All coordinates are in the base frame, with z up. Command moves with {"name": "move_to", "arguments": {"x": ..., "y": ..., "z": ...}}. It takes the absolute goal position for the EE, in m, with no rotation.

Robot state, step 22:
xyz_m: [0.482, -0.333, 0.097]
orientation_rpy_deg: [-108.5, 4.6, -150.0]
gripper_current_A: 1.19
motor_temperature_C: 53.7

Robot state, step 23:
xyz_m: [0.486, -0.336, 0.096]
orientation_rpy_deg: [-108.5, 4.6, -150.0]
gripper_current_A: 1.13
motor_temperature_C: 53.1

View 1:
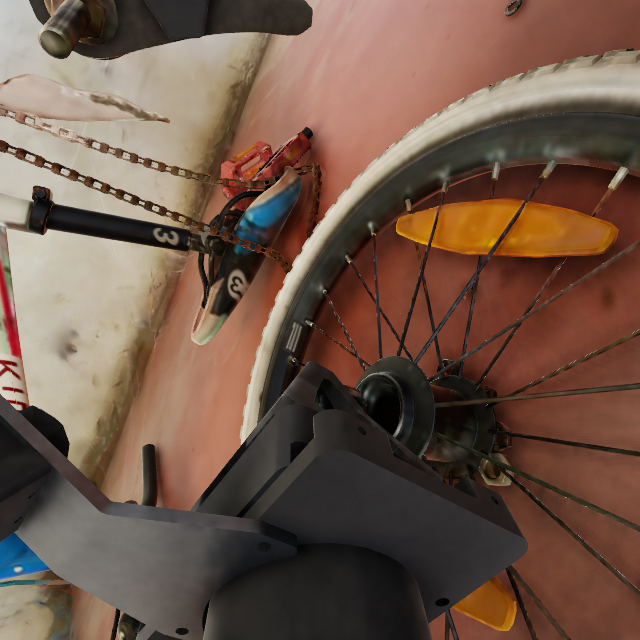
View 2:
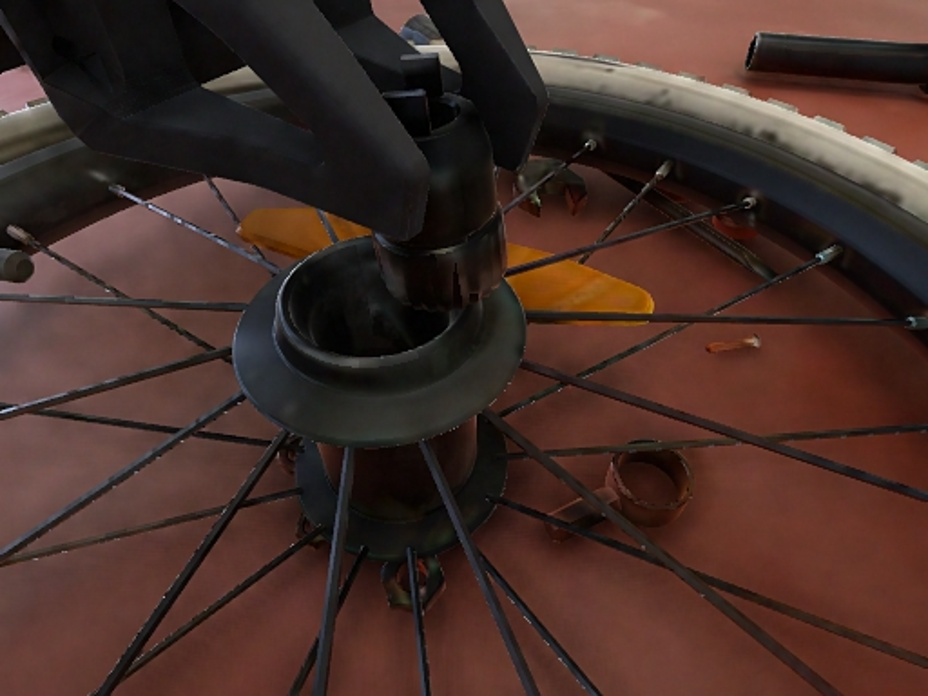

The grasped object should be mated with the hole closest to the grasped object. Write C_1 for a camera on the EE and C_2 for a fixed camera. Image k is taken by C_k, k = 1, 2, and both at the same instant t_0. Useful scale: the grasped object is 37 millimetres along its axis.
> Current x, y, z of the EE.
[0.486, -0.336, 0.096]
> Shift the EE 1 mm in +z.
{"name": "move_to", "arguments": {"x": 0.486, "y": -0.336, "z": 0.097}}
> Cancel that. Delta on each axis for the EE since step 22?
[0.004, -0.003, -0.001]
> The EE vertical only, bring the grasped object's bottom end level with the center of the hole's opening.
{"name": "move_to", "arguments": {"x": 0.486, "y": -0.336, "z": 0.093}}
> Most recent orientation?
[-108.5, 4.6, -150.0]
